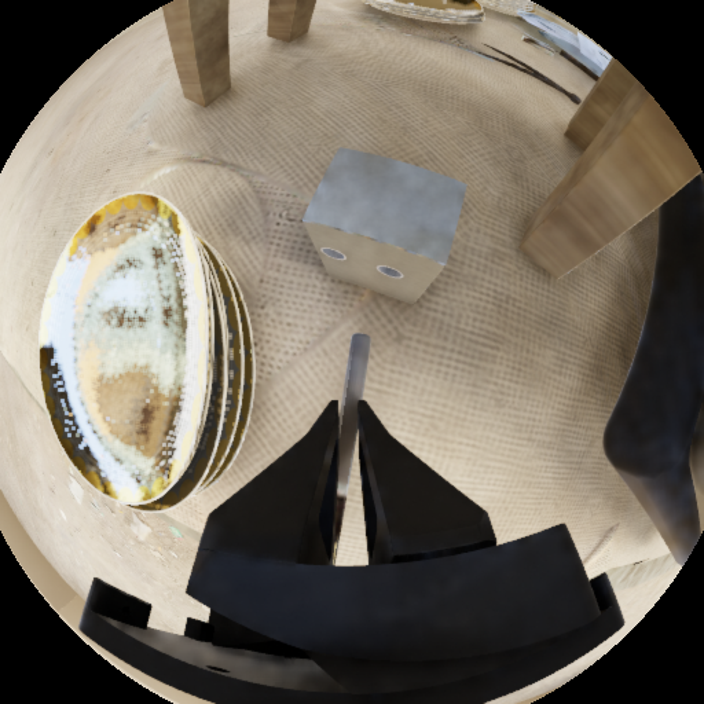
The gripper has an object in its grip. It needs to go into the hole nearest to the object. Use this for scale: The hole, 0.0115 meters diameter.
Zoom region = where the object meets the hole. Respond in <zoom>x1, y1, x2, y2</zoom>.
<zoom>300, 230, 490, 420</zoom>
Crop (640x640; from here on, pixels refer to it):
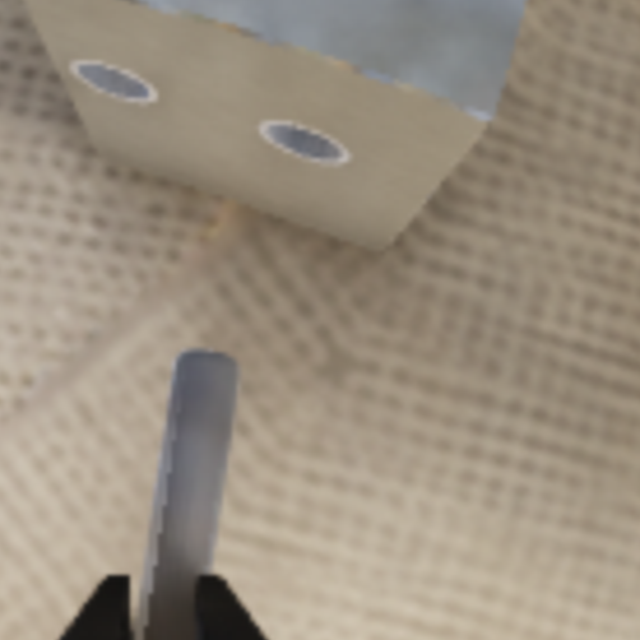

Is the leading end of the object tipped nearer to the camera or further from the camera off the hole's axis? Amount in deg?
6 deg further

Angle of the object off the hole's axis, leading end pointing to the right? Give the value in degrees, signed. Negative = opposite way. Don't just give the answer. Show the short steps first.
Leading end at (209, 353)
30 mm back along its center line: (175, 580)
If it were straight, that would be at (132, 566)
The difference has a component of 44.9 px to the right
At about 7.63 px/mm, that's 44.9 / 7.63 = 5.9 mm
Its tail end leans asin(5.9 / 30) = 11° that way, so its leading end points to the left
=> -11

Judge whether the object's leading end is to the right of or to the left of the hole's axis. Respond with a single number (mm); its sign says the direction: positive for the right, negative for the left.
-2.5

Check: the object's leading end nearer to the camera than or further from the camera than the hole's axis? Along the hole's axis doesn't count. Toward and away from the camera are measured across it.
nearer

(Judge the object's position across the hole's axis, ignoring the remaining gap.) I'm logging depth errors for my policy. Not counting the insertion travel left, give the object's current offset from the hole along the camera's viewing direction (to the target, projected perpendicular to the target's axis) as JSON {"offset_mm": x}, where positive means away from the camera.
{"offset_mm": -7.4}

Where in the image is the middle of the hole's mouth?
(304, 143)

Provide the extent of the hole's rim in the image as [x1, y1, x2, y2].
[266, 124, 342, 160]

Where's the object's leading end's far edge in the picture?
(208, 359)

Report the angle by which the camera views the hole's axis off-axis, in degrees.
71

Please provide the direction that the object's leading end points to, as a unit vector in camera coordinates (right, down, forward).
[0.15, -0.98, 0.11]

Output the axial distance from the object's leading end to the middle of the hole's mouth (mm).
34.2

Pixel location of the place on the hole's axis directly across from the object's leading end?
(225, 363)

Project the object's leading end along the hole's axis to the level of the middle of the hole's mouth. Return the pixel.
(293, 121)

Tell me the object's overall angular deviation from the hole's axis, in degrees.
13
